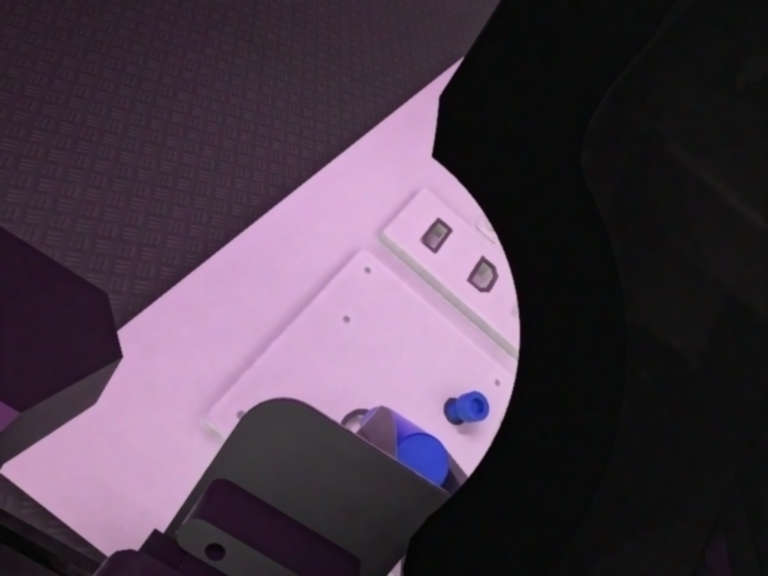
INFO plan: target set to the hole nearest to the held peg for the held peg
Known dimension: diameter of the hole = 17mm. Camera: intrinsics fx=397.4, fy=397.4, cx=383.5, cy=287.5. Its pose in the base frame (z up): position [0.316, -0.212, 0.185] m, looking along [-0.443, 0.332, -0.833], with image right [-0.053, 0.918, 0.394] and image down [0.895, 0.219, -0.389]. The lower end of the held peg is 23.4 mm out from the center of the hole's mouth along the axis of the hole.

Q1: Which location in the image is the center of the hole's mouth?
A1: [362, 435]
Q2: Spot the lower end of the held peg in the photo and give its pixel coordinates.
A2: [380, 427]
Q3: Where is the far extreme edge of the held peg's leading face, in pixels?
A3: [400, 424]
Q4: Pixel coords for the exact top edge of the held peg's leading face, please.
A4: [376, 406]
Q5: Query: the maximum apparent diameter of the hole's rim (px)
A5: 43 px
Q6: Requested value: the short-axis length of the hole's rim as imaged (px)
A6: 37 px
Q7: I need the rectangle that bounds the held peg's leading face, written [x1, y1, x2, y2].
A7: [359, 406, 400, 450]
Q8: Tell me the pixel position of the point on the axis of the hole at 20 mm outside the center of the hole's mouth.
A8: [380, 431]
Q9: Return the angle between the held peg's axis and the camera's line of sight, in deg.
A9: 16°
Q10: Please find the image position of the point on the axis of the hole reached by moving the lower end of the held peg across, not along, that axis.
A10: [383, 430]
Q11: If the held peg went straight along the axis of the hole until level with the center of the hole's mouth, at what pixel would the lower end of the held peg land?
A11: [359, 433]
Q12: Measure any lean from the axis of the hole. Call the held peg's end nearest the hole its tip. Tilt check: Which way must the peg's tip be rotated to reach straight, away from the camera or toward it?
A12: The tip must be rotated 14° toward the camera.
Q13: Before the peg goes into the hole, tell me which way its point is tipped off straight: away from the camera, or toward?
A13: Away
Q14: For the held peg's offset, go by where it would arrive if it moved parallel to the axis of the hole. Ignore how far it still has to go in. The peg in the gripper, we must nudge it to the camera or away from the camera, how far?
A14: Away from the camera, 1.0 mm.
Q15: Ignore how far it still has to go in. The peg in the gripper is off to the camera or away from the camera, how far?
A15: To the camera, 1.0 mm.
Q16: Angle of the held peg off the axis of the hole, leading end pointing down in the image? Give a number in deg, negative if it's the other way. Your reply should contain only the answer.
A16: -13
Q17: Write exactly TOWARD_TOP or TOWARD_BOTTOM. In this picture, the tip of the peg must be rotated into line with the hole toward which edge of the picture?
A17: TOWARD_BOTTOM
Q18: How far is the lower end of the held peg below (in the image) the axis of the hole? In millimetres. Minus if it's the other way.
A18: -1.3
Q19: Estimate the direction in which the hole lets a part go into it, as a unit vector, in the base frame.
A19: [0.00, 0.00, -1.00]
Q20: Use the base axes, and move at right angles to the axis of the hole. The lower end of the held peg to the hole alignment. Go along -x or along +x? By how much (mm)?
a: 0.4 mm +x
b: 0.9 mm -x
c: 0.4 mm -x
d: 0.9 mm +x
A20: d
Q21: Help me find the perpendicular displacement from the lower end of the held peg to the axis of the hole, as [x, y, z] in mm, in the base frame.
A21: [0.9, 1.3, 0.0]
